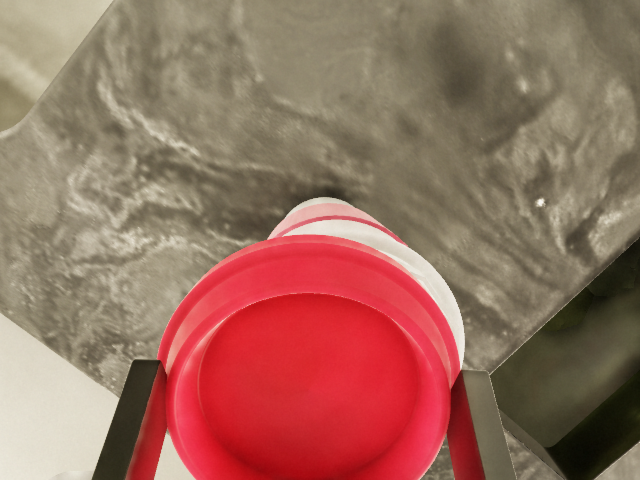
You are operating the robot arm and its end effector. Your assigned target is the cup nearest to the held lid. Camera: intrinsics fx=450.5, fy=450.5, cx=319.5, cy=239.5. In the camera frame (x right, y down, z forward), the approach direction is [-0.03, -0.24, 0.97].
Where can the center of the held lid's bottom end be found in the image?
(309, 369)

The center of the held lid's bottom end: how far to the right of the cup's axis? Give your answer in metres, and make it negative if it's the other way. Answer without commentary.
-0.012

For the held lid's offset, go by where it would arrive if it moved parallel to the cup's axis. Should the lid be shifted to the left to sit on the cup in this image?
No

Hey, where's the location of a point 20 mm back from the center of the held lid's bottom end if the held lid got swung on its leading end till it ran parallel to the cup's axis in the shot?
(309, 406)

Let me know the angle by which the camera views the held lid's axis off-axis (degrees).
32 deg

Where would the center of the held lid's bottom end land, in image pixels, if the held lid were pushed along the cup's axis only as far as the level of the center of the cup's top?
(309, 355)

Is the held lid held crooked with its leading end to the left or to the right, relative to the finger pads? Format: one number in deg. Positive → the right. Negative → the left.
0

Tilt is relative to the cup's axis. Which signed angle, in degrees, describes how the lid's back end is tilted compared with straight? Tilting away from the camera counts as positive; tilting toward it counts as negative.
+2°

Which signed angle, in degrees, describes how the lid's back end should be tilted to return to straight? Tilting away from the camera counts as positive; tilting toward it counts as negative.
-2°

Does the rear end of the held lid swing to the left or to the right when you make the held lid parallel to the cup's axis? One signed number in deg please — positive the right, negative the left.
+1

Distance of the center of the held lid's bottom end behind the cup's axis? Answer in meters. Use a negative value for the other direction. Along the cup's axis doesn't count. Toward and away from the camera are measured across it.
-0.005

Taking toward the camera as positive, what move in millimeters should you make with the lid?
-5 mm

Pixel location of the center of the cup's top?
(344, 366)

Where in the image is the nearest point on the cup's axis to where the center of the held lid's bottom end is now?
(346, 379)

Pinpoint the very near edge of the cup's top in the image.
(335, 252)

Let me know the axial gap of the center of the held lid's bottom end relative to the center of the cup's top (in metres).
0.009 m
